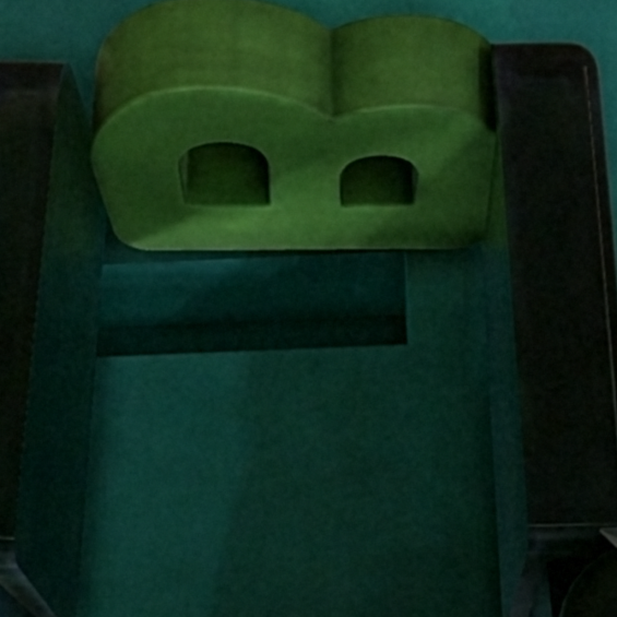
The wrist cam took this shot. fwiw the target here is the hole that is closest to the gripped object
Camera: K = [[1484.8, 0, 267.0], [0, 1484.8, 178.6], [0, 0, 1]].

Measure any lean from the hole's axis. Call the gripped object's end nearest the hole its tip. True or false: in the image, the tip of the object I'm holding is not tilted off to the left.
False

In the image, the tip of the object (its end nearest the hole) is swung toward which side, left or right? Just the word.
left

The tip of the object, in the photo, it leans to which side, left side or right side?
left

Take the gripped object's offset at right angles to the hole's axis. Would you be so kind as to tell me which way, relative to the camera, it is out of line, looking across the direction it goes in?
Away from the camera

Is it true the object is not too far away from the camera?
No

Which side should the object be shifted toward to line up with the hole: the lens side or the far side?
the lens side

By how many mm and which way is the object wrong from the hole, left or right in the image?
7.8 mm right
